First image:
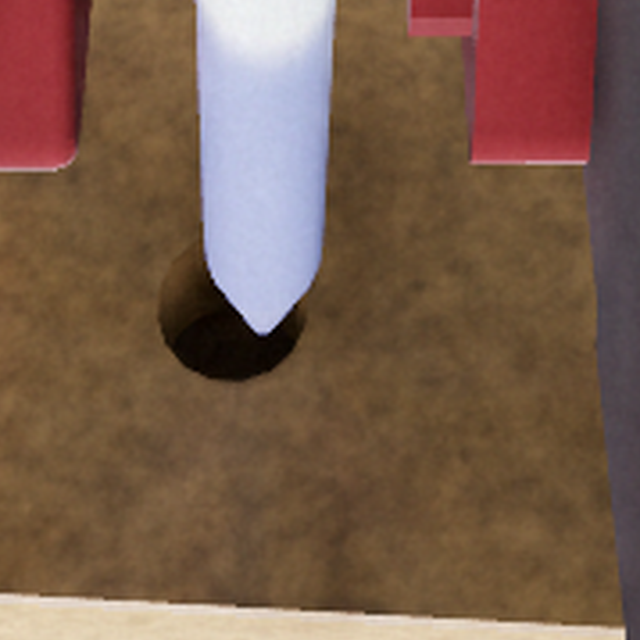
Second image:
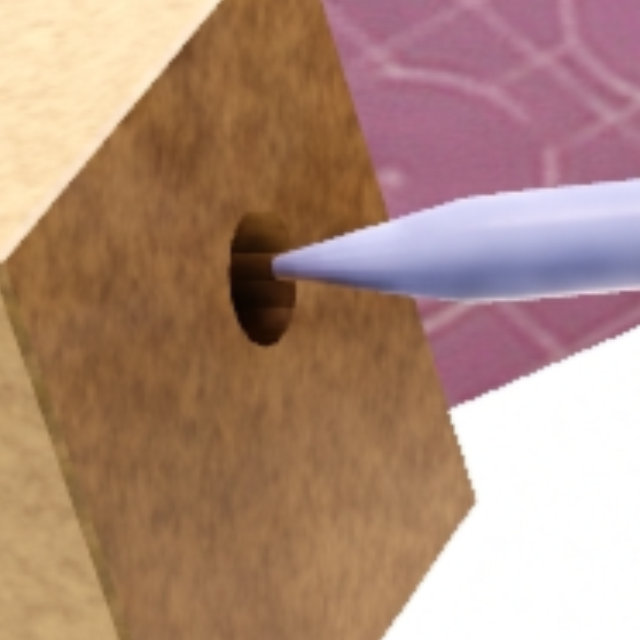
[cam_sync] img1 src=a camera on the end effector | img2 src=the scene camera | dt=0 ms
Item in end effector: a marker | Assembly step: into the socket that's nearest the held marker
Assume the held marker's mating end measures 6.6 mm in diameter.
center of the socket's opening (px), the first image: (232, 305)
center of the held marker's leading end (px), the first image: (263, 320)
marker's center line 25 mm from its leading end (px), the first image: (264, 190)
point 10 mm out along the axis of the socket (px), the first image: (231, 248)
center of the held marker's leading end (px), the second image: (278, 268)
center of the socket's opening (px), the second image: (263, 276)
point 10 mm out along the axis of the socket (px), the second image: (396, 270)
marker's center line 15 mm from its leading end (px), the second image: (478, 249)
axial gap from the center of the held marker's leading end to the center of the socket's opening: 3 mm
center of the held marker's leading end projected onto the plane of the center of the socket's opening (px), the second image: (243, 269)
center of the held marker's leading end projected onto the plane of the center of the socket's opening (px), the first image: (263, 335)

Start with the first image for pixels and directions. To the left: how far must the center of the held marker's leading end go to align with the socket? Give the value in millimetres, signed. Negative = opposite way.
2

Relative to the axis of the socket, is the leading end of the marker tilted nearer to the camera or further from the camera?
further

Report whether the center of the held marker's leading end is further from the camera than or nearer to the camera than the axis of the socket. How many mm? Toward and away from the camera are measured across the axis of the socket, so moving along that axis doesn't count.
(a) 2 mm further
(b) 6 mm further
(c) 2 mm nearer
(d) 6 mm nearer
c

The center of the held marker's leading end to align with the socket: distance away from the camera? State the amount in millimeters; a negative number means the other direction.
2

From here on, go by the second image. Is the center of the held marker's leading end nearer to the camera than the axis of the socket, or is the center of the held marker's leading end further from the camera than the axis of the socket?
nearer

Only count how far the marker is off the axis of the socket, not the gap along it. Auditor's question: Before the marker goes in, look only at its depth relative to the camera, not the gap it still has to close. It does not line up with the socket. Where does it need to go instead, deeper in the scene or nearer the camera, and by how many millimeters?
Deeper in the scene, 3 mm
